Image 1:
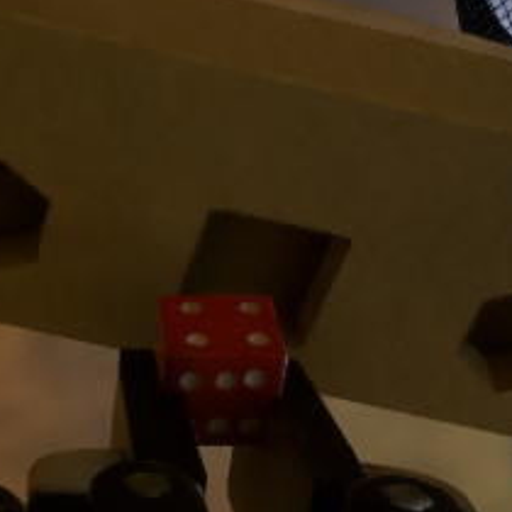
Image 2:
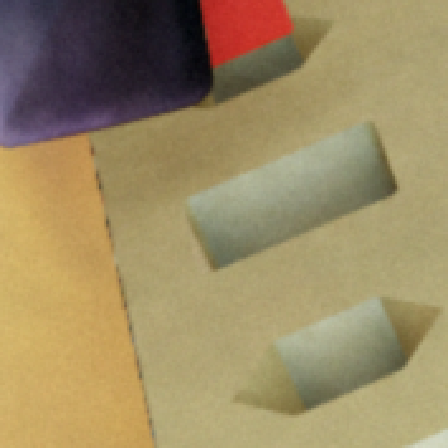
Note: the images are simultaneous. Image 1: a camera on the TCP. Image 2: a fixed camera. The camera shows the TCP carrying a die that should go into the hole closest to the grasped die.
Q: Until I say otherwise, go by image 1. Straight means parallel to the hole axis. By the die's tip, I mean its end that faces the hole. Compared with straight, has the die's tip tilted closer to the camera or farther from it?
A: Farther from the camera.
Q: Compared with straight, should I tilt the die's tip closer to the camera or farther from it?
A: Closer to the camera.
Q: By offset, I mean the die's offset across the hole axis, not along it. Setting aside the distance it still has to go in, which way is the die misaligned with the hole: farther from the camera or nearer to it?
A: Nearer
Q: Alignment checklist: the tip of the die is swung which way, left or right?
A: left
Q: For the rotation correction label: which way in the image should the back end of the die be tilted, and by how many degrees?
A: Left, 6°
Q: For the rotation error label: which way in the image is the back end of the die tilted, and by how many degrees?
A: Right, 6°
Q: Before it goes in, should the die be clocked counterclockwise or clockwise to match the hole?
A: clockwise
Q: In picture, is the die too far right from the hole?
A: No
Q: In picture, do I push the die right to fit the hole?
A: Yes
